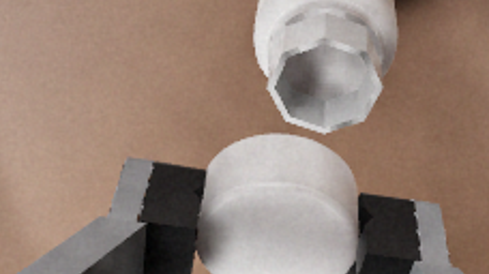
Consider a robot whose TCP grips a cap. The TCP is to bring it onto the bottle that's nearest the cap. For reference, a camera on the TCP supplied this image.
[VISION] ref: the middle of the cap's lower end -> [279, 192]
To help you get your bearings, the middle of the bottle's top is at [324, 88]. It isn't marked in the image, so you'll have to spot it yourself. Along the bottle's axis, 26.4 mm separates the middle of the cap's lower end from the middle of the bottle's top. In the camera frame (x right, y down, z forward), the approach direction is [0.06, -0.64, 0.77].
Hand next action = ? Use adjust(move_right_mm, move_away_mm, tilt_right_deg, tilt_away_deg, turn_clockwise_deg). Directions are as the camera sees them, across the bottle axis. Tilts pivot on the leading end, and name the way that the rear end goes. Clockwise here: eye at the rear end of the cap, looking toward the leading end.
adjust(7.9, -6.7, -1, -2, 0)
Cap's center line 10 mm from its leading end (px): [276, 230]
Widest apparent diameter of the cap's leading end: 155 px
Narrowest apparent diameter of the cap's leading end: 111 px
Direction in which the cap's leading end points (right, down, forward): [0.05, -0.66, 0.75]
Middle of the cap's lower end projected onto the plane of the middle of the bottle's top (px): [286, 111]
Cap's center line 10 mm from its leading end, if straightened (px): [276, 229]
